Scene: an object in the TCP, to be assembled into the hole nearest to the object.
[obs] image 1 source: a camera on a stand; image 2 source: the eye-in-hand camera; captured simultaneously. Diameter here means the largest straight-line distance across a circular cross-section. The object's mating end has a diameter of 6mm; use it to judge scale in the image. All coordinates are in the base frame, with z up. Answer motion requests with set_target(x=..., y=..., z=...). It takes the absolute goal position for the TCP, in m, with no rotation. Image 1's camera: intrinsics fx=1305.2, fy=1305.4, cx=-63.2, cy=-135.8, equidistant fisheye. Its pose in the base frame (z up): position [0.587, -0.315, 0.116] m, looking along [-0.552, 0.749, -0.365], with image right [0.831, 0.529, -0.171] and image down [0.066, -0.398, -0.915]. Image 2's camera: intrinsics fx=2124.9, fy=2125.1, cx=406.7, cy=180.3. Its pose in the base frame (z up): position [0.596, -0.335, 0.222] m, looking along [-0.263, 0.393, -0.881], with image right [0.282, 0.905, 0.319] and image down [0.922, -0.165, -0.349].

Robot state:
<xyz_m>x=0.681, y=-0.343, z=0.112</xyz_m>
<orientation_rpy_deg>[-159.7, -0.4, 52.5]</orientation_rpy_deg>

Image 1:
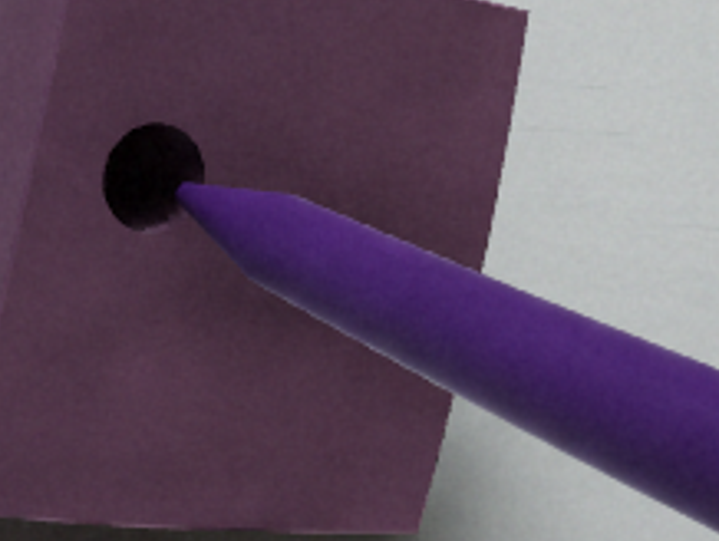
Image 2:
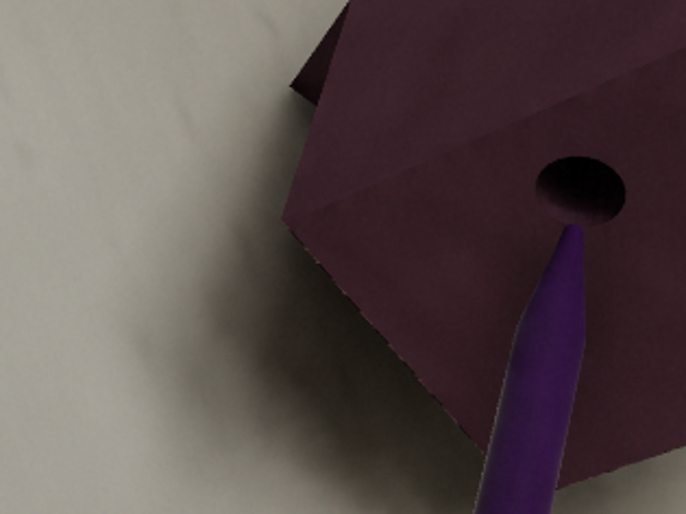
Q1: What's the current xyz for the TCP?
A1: x=0.681, y=-0.343, z=0.112

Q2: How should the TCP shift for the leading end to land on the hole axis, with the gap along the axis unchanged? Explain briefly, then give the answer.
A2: Now at x=0.681, y=-0.343, z=0.112
Move by x=0.000, y=0.000, z=0.001
x: 0.681 + 0.000 = 0.681
y: -0.343 + 0.000 = -0.343
z: 0.112 + 0.001 = 0.113
Final answer: set_target(x=0.681, y=-0.343, z=0.113)
